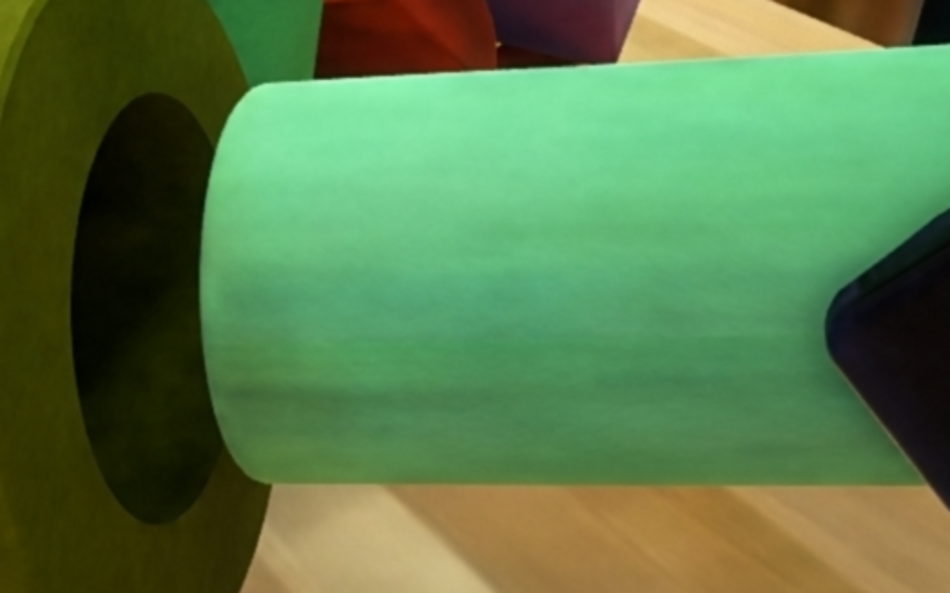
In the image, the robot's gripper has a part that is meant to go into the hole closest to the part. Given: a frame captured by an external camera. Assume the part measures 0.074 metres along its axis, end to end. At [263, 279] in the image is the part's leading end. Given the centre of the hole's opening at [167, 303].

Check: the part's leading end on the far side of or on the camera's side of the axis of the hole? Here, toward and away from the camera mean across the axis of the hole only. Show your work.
Leading end at [263, 279], hole at [167, 303]
Gap along the axis ≈ 8.7 mm
Pushed straight in, it lands at [176, 284]
Its miss has a component of 10.5 px away from the camera
Scale that way ≈ 4.25 px/mm
Offset = 10.5 / 4.25 = 2.5 mm
So: far side

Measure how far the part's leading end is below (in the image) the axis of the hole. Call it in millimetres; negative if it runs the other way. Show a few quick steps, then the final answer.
Leading end at [263, 279], hole at [167, 303]
Gap along the axis ≈ 8.7 mm
Pushed straight in, it lands at [176, 284]
Its miss has a component of 18.6 px up in the image
Scale that way ≈ 10.65 px/mm
Offset = 18.6 / 10.65 = 1.7 mm
So: -1.7

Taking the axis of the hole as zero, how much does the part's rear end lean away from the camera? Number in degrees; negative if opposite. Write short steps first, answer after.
If it were straight, the part would be seen about 70° from end-on
It's seen about 72° from end-on
Its rear end leans 72 - 70 = 2° away from the camera, so its leading end points towards the camera
So: 2

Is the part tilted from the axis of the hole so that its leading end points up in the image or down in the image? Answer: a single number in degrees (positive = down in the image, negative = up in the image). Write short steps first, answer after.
Leading end at [263, 279]
50 mm back along its center line: [813, 263]
If it were straight, that would be at [812, 251]
The difference has a component of 11.8 px down in the image
At about 11.67 px/mm, that's 11.8 / 11.67 = 1.0 mm
Its rear end leans asin(1.0 / 50) = 1° that way, so its leading end points up in the image
So: -1
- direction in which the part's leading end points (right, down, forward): [-0.97, 0.05, 0.22]
